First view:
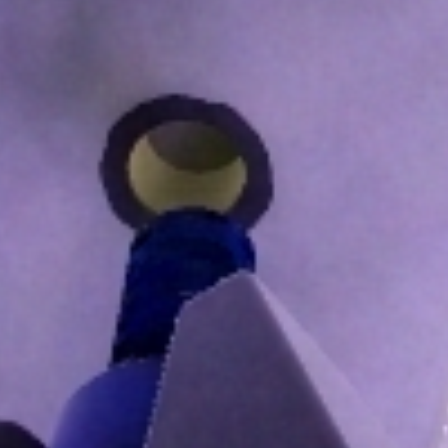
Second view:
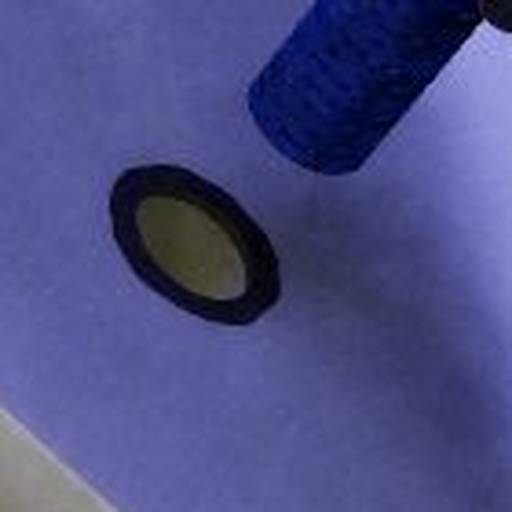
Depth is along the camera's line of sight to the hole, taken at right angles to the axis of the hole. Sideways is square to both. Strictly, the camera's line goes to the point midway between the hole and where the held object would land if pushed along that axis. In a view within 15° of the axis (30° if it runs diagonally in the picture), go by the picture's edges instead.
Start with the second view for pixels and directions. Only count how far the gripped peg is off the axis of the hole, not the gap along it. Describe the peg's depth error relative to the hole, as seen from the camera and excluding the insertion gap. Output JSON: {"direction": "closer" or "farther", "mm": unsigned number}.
{"direction": "closer", "mm": 2}
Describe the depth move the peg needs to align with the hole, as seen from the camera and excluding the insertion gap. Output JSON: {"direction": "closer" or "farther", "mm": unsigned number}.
{"direction": "farther", "mm": 2}
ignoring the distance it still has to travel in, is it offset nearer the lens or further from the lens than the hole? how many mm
nearer the lens, 2 mm
